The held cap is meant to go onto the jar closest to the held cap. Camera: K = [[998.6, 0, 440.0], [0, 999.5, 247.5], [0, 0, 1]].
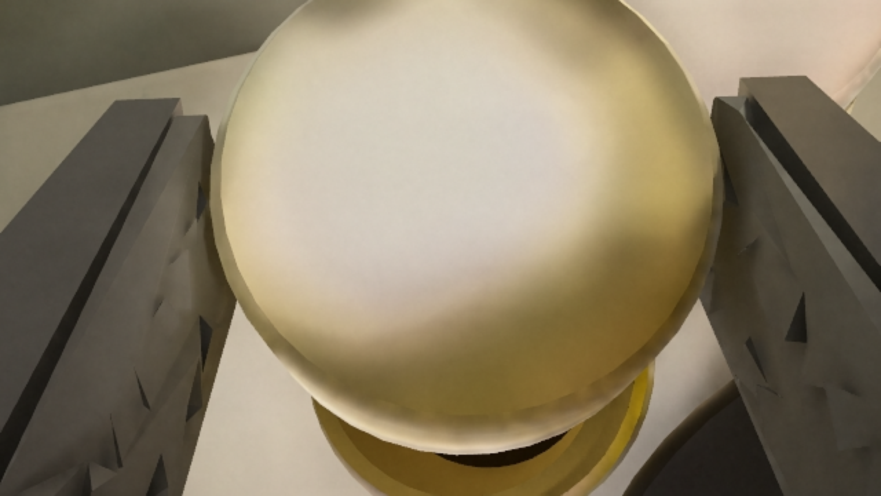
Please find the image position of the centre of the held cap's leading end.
[462, 234]
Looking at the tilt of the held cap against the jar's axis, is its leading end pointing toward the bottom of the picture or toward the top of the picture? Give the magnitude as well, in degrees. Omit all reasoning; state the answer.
down, 9°
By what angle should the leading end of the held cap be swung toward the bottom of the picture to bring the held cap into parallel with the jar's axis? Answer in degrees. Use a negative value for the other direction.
-9
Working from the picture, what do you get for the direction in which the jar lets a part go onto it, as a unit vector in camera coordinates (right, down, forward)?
[0.14, 0.11, 0.98]
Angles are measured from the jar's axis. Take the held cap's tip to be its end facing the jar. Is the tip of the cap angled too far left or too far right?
Too far left
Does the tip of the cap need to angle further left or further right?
Further right
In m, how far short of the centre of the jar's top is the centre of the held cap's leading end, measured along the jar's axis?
Unclear when looking along the axis: roughly 0.0080 to 0.0190 m. A look from the side would settle it.
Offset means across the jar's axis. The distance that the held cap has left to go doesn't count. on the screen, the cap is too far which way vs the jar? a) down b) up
b
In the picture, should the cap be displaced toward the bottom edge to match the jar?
Yes
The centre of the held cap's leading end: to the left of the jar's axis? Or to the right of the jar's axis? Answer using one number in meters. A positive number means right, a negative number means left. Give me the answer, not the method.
+0.0017
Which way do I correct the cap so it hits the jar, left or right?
left
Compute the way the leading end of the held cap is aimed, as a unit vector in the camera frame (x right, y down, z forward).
[0.01, 0.27, 0.96]
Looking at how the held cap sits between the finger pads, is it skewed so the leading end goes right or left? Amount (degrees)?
0°
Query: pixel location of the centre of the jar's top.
[458, 355]
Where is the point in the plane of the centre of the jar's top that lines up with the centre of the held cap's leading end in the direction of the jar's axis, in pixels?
[479, 251]
